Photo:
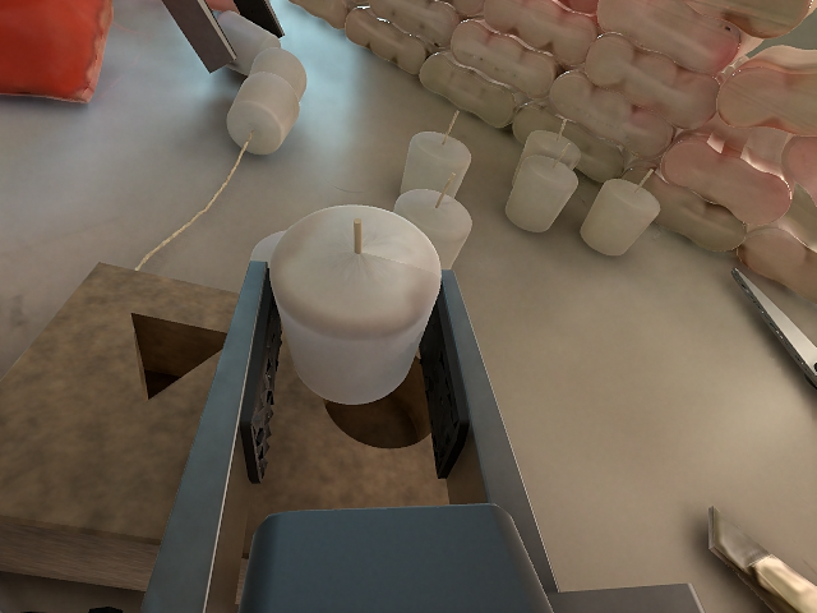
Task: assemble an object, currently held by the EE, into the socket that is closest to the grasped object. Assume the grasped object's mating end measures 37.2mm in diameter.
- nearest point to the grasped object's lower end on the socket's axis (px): [394, 363]
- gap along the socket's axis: 14.8 mm
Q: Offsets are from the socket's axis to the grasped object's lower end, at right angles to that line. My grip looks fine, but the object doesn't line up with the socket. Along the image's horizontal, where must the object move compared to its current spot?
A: To the right of it.
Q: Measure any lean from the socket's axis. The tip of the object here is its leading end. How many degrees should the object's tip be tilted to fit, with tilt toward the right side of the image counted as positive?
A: -6°
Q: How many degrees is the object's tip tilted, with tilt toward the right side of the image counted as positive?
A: 6°
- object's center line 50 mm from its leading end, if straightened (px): [393, 209]
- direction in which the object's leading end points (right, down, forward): [-0.12, 0.60, 0.79]
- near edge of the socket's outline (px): [368, 445]
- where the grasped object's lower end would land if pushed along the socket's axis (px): [345, 382]
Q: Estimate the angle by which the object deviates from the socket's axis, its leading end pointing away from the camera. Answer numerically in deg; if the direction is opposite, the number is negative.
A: 9
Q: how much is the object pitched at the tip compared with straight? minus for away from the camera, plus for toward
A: -9°
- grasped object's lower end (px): [353, 352]
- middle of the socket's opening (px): [383, 391]
